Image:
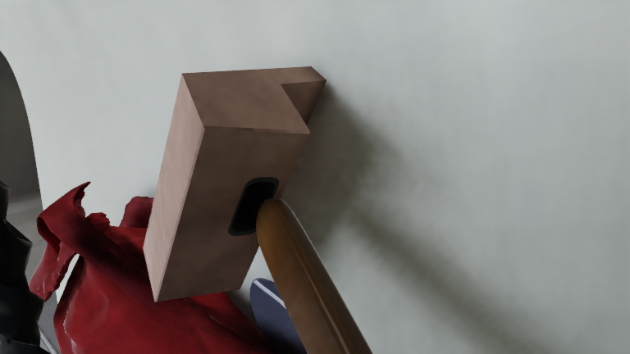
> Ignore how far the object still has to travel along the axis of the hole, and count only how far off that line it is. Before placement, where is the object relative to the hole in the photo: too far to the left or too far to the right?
It's too far to the right.
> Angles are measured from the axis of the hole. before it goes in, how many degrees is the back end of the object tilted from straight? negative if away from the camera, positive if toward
+4°
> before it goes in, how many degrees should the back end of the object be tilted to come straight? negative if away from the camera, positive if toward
-4°
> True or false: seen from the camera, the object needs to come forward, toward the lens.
True
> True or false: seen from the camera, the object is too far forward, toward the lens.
False
